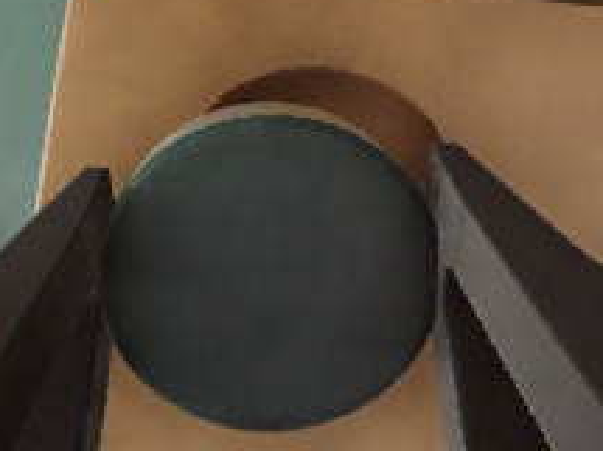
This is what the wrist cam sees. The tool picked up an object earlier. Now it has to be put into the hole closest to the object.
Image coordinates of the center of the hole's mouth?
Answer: (311, 215)

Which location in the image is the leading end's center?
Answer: (268, 249)

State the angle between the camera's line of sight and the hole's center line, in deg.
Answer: 12

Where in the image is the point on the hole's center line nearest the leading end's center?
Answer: (310, 227)

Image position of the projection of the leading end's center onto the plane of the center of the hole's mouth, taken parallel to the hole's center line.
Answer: (272, 236)

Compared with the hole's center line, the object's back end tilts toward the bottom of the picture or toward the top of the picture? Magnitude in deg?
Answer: 1 deg down

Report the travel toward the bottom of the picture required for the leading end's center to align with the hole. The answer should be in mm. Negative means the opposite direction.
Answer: -2.9

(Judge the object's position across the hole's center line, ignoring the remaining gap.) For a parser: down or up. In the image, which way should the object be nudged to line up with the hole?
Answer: up

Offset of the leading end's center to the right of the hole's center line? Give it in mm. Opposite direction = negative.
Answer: -5.2

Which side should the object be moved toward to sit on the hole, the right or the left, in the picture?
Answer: right

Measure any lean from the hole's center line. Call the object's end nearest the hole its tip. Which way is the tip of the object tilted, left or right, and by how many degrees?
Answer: Left, 5 degrees

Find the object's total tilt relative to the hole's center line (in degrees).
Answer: 5
